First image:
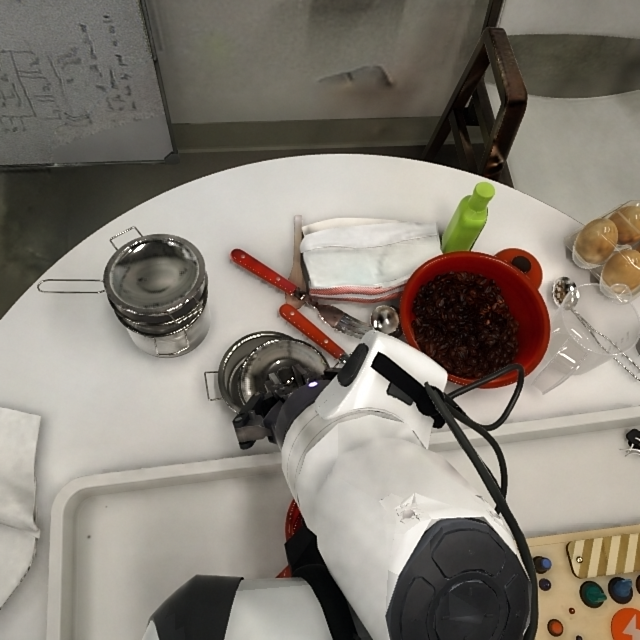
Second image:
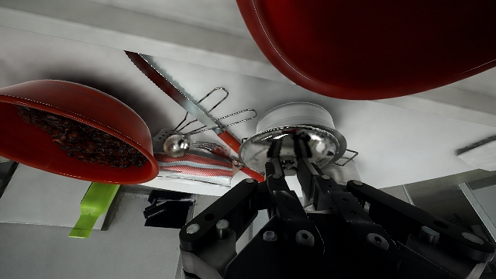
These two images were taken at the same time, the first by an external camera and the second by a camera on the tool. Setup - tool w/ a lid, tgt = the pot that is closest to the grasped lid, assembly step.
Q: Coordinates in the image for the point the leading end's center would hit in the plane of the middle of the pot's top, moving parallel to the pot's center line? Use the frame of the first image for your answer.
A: (285, 384)

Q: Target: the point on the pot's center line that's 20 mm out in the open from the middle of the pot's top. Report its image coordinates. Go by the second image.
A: (298, 171)

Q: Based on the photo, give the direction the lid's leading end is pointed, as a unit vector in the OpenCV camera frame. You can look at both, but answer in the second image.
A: [0.03, -0.83, 0.56]

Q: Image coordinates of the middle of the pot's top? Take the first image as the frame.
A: (267, 374)

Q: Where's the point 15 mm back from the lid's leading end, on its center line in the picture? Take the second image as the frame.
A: (287, 168)

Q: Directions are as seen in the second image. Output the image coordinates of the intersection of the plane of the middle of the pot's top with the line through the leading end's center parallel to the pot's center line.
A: (285, 146)

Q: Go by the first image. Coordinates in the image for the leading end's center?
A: (285, 381)

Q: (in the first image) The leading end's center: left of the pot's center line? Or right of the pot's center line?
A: right

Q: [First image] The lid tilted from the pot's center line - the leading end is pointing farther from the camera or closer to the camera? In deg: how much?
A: closer, 1 degree

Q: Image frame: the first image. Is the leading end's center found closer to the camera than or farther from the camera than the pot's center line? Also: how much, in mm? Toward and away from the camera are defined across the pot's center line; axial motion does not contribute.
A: closer, 10.6 mm

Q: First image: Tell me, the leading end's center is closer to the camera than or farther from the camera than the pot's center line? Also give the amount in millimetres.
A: closer, 10.6 mm

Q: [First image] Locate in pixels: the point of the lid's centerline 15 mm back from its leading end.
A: (285, 376)

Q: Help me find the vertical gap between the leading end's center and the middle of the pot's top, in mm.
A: 9.2 mm

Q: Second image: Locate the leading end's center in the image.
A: (286, 154)

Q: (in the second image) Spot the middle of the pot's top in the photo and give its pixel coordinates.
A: (296, 154)

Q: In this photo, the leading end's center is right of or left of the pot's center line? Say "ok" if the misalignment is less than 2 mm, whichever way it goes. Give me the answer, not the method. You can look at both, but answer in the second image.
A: left
